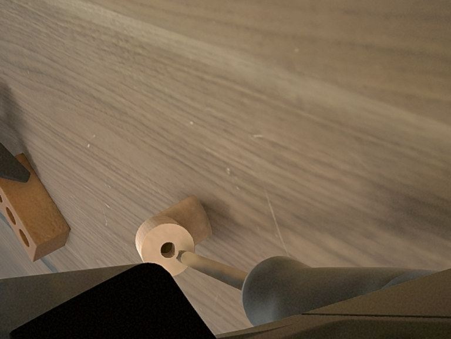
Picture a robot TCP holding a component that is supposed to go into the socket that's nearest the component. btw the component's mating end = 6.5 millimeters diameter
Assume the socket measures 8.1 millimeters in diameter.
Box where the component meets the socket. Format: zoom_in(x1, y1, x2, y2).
zoom_in(130, 210, 230, 310)
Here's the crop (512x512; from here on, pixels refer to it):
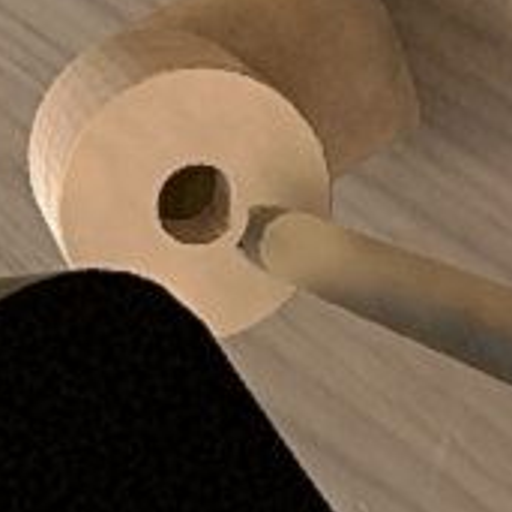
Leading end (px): [256, 231]
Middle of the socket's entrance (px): [197, 204]
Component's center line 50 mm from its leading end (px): [416, 297]
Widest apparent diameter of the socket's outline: 83 px
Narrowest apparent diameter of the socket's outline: 79 px
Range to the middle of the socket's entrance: 26.1 cm
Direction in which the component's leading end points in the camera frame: [-0.35, 0.05, 0.94]
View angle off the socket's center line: 14°
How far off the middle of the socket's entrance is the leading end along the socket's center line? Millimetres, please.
Unclear from nearly end-on: about 0 to 7 mm. A look from the side would help.
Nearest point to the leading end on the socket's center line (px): [199, 207]
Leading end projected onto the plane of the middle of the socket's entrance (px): [253, 228]
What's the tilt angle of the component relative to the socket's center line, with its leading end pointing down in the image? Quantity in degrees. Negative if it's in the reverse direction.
4
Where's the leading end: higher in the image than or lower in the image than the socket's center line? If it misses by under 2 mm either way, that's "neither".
Lower
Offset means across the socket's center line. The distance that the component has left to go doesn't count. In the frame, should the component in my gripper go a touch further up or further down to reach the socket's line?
up
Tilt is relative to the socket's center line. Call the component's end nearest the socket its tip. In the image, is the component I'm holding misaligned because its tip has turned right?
No
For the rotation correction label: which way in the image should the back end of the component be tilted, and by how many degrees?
Left, 5°
